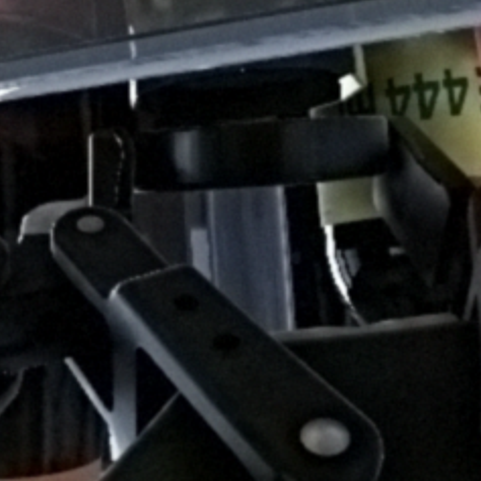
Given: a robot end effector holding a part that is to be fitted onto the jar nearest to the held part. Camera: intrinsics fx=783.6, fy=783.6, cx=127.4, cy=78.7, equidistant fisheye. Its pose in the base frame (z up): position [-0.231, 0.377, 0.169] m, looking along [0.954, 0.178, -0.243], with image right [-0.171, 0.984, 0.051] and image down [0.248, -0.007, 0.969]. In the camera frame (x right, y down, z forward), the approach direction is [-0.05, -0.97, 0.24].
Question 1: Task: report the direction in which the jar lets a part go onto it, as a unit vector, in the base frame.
[0.00, 0.00, -1.00]

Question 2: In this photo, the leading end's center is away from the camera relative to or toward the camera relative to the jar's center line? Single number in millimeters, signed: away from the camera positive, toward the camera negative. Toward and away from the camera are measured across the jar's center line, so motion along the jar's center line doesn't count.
-2

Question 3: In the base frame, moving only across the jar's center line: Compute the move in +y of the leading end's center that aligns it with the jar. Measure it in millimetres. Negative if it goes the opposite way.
1

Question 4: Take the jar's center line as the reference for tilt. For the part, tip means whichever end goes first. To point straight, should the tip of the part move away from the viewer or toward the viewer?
away

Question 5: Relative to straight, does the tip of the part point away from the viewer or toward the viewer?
toward

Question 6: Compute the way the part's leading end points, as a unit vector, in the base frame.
[-0.13, -0.03, -0.99]

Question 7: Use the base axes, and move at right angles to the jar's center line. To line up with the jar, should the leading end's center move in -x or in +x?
+x
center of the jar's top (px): (248, 99)
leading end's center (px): (250, 128)
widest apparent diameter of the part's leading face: 272 px
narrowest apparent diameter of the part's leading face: 12 px
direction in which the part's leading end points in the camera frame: [-0.06, -0.99, 0.11]
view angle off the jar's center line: 78.1°
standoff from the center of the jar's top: 7 mm
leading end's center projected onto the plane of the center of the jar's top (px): (248, 97)
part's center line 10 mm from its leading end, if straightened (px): (254, 173)
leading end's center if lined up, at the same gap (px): (251, 129)
